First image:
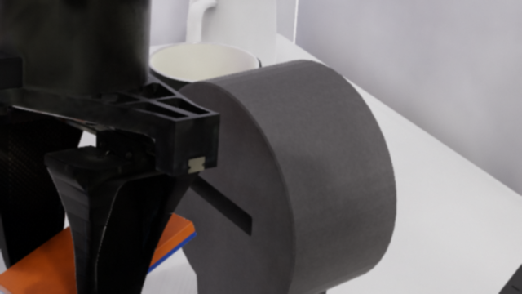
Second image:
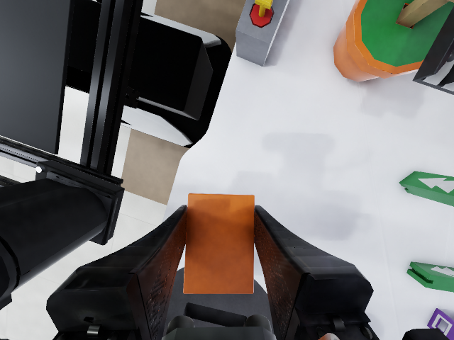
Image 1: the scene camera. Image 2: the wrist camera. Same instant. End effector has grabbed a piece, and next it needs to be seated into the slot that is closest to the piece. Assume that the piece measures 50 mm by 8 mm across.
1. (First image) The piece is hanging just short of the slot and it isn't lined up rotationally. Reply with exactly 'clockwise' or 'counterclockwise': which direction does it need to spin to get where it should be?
clockwise
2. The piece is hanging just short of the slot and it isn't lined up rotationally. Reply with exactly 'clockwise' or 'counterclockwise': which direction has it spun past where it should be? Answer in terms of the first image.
counterclockwise
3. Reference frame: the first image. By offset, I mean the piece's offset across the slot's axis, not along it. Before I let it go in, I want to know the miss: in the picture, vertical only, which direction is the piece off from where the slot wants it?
Up
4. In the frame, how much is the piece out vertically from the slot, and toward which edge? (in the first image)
4.4 mm, toward the top edge
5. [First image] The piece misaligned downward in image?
No
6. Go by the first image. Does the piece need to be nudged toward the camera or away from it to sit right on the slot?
Away from it
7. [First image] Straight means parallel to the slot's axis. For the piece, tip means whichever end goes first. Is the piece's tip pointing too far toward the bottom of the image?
No
